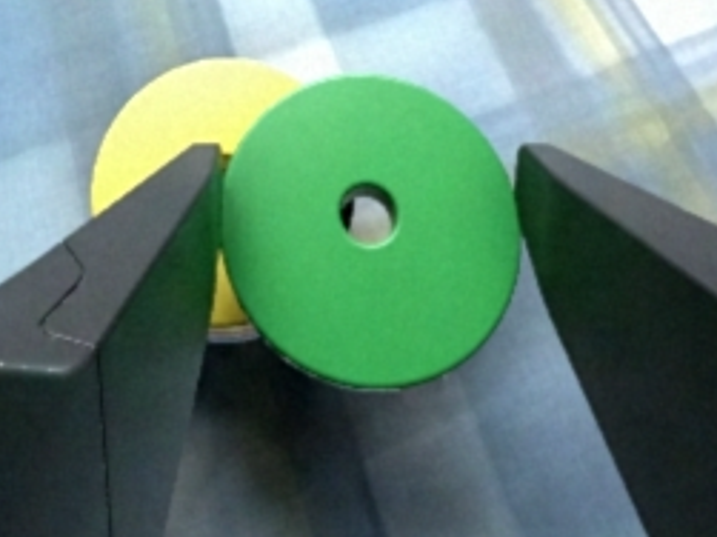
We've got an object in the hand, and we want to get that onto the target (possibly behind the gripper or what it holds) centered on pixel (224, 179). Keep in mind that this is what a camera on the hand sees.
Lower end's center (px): [363, 225]
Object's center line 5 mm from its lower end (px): [366, 217]
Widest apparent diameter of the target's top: 273 px
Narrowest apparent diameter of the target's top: 260 px
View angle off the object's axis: 13°
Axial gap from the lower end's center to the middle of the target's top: 5.4 mm
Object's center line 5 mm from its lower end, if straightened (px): [367, 217]
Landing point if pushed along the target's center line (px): [359, 233]
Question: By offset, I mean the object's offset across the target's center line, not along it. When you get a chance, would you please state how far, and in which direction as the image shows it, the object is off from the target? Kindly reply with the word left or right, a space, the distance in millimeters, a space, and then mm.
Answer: right 21.6 mm
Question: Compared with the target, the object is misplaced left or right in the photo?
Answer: Right
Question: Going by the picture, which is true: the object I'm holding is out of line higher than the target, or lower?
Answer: lower
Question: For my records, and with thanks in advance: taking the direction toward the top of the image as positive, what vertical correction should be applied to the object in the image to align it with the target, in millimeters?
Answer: +8.3 mm
